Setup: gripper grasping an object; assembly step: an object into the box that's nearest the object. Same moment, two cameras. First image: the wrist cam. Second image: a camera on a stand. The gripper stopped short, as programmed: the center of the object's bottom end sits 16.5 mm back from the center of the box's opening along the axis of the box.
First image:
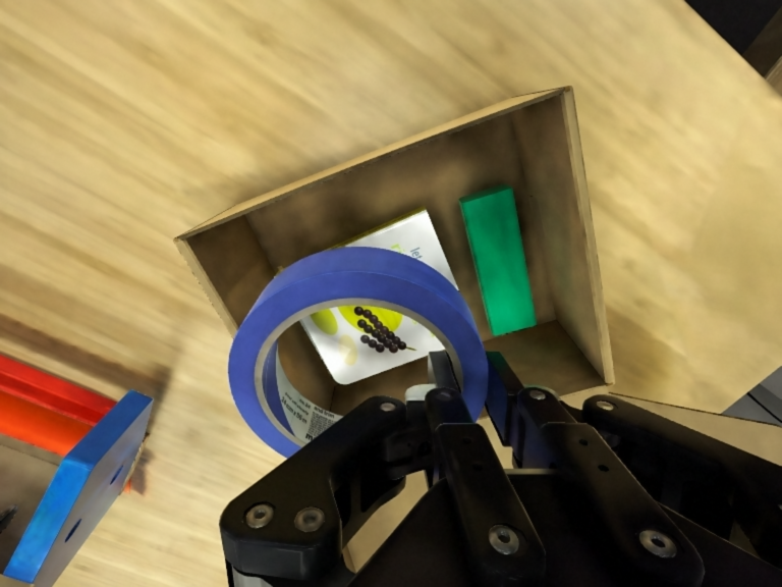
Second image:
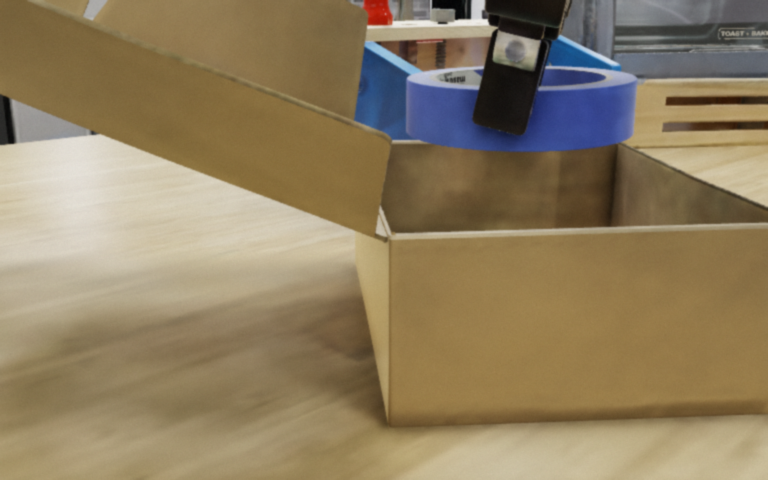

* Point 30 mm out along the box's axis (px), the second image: [532, 109]
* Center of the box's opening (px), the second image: [527, 177]
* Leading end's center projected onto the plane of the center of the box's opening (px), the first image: [365, 335]
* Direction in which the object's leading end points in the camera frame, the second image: [0.02, 0.95, 0.30]
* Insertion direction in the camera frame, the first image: [0.00, -0.41, 0.91]

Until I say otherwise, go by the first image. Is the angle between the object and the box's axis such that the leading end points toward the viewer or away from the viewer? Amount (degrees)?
2 degrees toward
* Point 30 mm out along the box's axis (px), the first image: [418, 356]
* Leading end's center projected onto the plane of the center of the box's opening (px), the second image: [515, 165]
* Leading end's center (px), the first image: [363, 353]
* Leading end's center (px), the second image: [517, 130]
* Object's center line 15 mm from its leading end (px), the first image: [361, 375]

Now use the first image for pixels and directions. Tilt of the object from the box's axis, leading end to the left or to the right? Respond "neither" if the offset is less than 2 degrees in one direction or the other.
neither
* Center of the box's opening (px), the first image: [414, 322]

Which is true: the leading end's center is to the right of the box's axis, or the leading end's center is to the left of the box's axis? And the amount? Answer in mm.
24.0 mm left

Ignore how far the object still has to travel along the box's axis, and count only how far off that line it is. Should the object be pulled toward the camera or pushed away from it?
pulled

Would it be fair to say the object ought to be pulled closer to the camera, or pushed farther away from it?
pulled
